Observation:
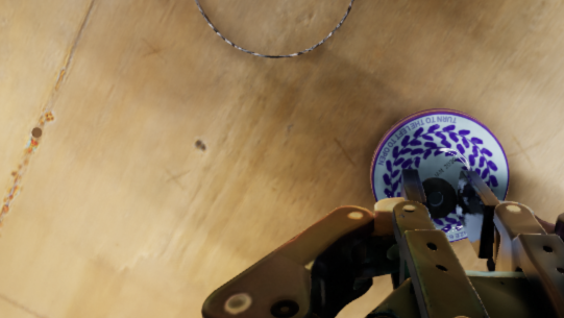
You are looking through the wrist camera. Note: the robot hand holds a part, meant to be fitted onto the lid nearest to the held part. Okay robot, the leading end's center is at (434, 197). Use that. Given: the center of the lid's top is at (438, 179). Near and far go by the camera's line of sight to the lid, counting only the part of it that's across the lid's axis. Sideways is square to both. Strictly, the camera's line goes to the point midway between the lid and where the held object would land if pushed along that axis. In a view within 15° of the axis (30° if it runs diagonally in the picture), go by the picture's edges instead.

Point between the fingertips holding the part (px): (435, 189)
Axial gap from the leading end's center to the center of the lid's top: 5.4 mm
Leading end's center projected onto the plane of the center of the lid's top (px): (433, 193)
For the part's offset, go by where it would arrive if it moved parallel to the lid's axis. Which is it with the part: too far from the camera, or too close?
Too far from the camera, 5.8 mm.
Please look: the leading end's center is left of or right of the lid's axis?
Left
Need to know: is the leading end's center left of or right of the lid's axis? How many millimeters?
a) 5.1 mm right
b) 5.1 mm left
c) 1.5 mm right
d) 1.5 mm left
b
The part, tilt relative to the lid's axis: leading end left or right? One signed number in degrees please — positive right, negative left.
-3
